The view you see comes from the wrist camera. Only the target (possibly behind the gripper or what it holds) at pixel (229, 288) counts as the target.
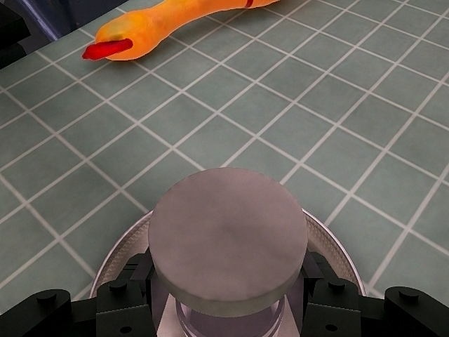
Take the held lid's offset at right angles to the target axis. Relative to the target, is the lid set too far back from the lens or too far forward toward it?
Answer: Too far back from the lens, 4.4 mm.
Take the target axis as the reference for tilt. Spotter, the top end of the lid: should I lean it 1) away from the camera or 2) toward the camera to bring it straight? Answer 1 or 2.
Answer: 2
